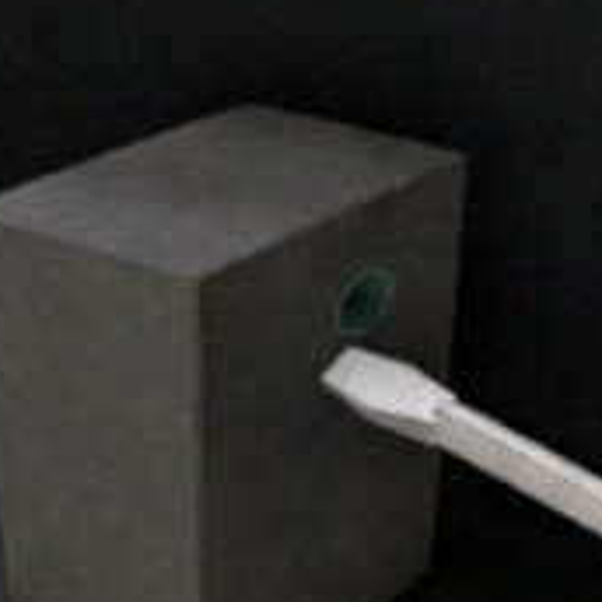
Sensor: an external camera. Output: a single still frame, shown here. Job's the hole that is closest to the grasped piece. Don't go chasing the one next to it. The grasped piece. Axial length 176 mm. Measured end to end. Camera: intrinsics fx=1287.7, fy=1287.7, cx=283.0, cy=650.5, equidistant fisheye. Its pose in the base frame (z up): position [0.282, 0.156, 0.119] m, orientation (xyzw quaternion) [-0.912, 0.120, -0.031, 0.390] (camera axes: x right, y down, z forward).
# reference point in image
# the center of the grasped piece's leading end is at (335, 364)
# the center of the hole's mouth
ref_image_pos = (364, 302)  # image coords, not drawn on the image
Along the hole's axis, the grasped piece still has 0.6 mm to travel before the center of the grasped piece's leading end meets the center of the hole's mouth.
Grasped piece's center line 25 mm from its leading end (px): (533, 469)
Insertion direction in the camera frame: [-0.79, -0.40, 0.46]
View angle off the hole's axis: 60 deg
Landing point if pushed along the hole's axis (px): (331, 363)
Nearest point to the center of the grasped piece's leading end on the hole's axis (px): (368, 303)
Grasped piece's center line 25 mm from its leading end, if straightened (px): (536, 440)
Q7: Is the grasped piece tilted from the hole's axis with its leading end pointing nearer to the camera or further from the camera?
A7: Nearer
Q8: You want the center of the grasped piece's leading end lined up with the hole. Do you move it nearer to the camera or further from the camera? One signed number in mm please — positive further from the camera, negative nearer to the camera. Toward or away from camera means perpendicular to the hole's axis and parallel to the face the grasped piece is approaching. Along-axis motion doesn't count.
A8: 2.4
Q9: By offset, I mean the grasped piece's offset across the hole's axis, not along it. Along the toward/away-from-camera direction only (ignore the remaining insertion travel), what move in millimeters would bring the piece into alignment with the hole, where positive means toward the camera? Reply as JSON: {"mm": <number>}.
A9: {"mm": -2.4}
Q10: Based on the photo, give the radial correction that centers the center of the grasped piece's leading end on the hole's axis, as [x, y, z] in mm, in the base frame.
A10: [4.9, 3.9, 4.8]
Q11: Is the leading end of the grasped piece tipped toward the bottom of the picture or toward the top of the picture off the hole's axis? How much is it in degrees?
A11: Up, 7 deg
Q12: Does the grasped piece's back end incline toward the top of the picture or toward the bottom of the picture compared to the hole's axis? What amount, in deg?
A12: Down, 7 deg
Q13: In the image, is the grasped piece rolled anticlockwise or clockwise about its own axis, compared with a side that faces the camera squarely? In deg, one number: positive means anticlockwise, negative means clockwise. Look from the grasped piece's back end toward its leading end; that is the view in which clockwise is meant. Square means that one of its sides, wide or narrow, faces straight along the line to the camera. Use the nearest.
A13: -35
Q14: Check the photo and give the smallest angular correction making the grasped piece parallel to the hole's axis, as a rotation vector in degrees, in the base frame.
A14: [-8, -6, -1]
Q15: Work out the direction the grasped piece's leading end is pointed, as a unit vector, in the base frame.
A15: [-0.63, 0.76, 0.17]
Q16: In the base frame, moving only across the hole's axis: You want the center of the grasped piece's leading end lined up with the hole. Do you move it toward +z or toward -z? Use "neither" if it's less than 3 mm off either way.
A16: +z
